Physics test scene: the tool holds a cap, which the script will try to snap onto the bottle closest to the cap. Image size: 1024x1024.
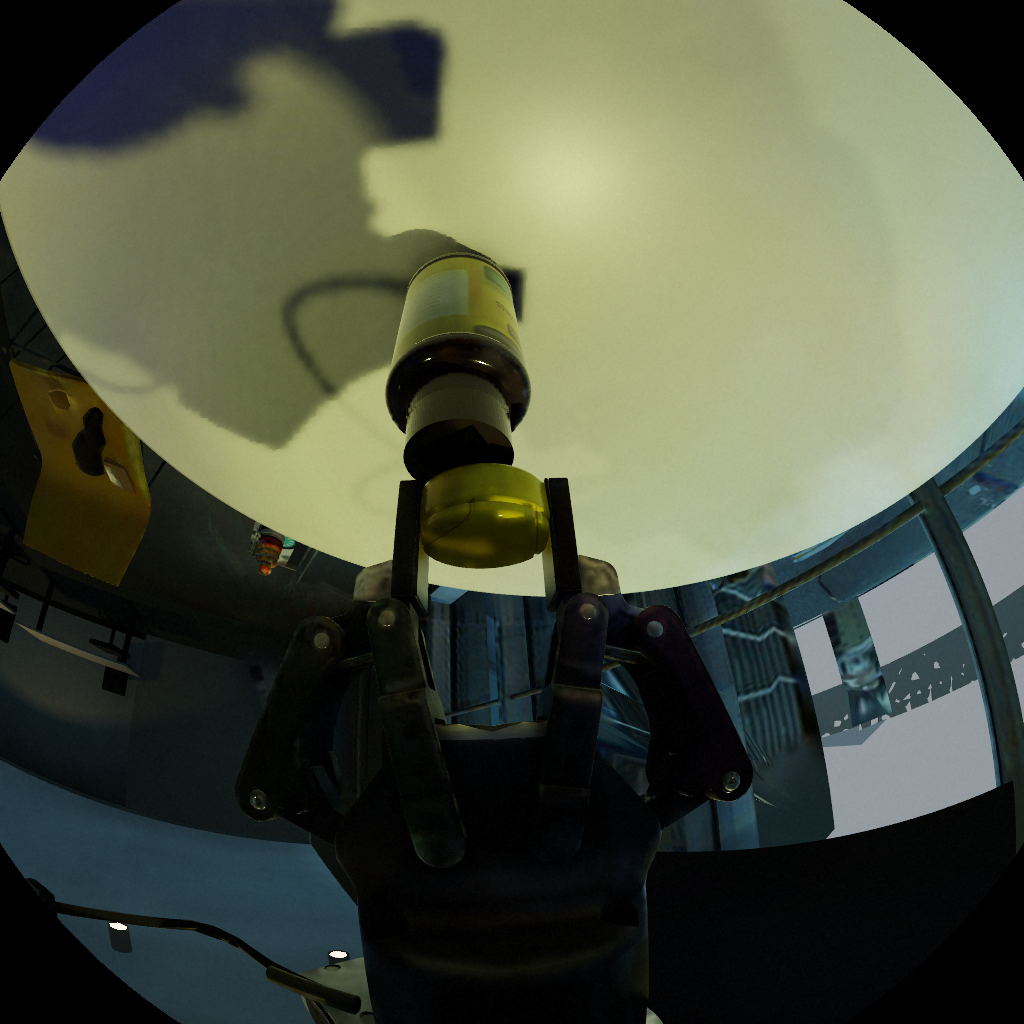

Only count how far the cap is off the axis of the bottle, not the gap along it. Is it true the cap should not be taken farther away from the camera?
Yes

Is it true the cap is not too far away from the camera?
No

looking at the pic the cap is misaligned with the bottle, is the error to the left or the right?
to the right

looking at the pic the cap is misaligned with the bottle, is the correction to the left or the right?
to the left

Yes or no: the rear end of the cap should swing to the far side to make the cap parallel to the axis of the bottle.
no

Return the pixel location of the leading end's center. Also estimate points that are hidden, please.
(483, 500)

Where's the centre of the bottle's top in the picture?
(458, 459)

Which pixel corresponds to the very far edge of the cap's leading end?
(483, 528)

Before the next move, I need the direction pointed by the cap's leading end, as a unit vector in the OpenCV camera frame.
[-0.07, -0.88, 0.48]

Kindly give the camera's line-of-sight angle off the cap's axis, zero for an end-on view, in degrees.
60°

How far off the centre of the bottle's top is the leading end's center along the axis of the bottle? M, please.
0.0049 m

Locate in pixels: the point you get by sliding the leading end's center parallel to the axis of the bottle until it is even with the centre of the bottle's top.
(483, 487)
